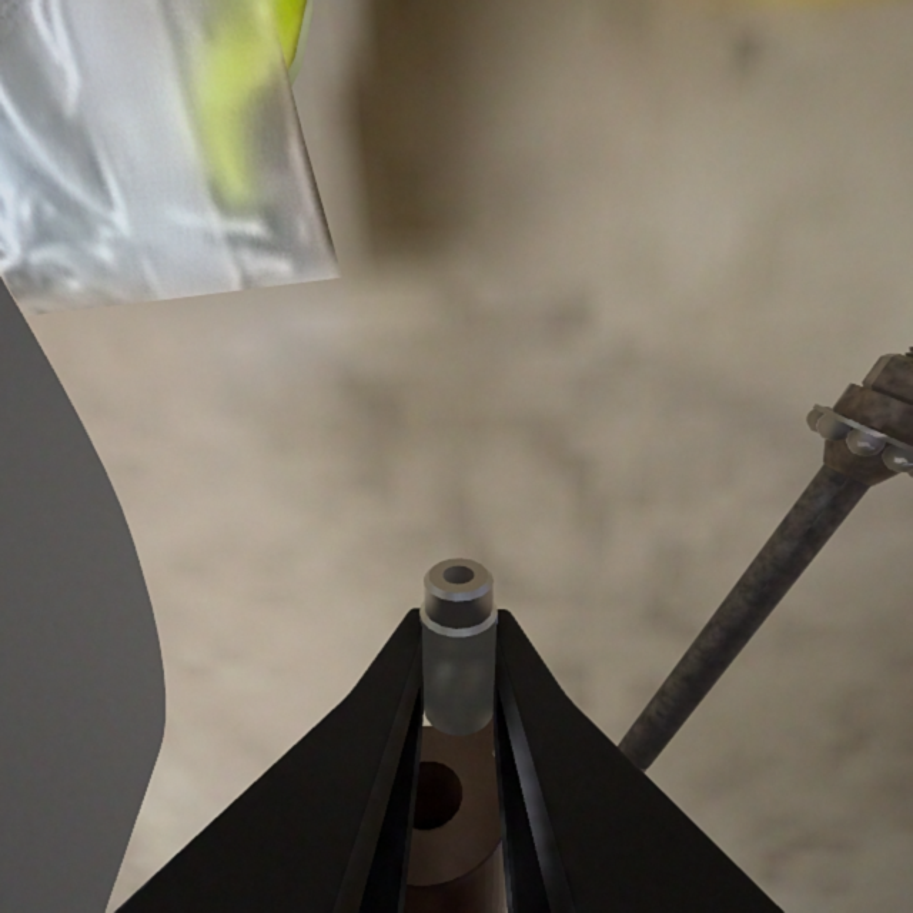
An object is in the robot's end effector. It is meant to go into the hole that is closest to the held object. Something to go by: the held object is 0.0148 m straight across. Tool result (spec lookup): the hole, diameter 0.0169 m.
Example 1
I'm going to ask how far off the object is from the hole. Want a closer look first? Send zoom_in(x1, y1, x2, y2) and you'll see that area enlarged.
zoom_in(210, 413, 710, 913)
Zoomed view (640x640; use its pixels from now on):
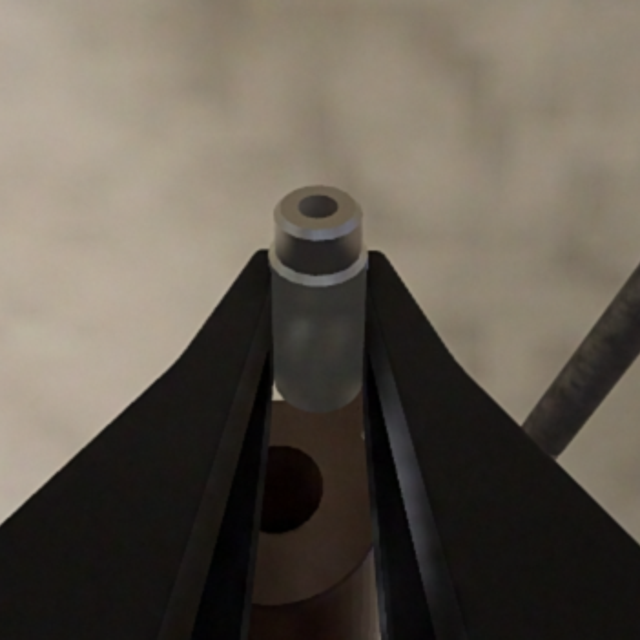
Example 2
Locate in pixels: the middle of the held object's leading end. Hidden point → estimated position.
[318, 381]
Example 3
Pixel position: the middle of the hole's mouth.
[277, 486]
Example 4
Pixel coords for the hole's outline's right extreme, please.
[323, 483]
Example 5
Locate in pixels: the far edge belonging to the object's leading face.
[316, 348]
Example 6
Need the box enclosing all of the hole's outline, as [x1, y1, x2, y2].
[231, 445, 323, 533]
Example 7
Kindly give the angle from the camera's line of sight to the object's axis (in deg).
41.9°
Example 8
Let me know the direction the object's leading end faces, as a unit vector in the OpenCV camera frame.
[0.00, 0.93, 0.36]
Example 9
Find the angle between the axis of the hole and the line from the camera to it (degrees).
37.3°
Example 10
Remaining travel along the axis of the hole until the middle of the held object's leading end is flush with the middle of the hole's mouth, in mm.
28.8 mm
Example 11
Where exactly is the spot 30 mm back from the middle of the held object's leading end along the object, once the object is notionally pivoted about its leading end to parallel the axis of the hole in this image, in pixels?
[316, 224]
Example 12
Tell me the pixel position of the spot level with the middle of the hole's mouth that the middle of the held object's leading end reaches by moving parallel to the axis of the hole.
[320, 507]
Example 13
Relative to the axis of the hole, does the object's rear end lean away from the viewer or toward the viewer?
Toward
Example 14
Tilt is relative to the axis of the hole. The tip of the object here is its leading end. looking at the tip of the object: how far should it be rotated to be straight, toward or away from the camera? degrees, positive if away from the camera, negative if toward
-2.2°
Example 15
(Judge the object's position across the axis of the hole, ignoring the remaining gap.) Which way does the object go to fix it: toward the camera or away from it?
Away from the camera, 4.4 mm.
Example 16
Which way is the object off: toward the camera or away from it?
Toward the camera, 4.4 mm.
